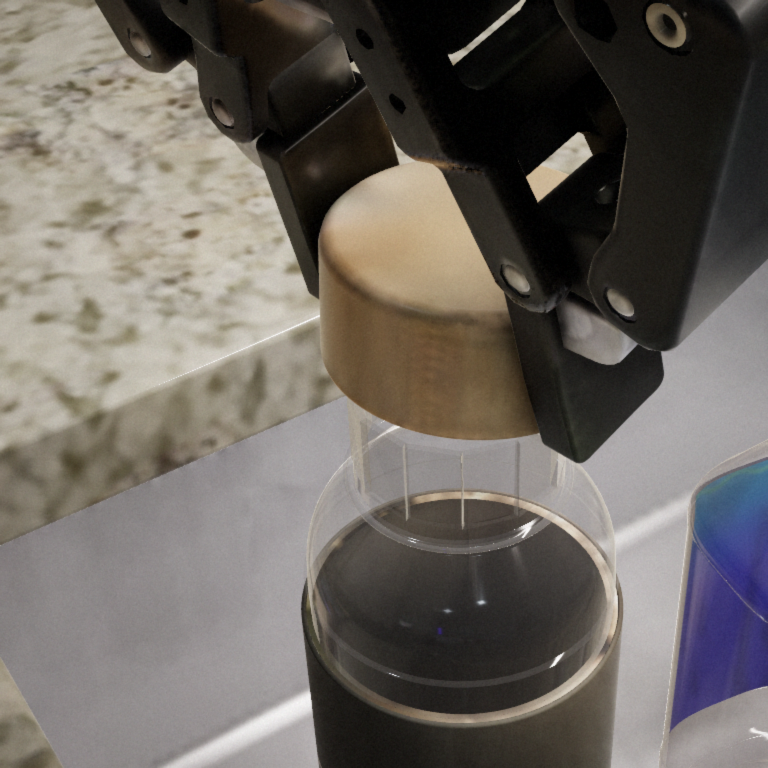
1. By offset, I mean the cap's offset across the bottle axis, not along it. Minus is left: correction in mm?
-3 mm
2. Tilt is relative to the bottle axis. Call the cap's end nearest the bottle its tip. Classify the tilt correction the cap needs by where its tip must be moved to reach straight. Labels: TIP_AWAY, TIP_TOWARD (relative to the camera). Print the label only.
TIP_AWAY
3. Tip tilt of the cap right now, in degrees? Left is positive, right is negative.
+3°
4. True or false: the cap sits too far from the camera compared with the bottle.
False
